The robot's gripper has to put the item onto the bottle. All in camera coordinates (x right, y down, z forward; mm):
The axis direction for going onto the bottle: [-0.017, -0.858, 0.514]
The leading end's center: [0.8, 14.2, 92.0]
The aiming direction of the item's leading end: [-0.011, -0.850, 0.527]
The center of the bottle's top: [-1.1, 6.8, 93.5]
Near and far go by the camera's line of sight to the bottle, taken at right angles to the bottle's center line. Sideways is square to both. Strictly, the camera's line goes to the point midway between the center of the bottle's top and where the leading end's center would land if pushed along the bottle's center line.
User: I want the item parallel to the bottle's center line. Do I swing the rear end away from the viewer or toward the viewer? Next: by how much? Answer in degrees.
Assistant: Away, 1°
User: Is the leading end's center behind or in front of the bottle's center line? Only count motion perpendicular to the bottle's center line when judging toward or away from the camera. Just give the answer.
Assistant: Behind
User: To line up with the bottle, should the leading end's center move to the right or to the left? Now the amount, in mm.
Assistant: Left, 1.8 mm
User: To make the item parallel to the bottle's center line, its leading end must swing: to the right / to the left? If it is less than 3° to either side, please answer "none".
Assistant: none
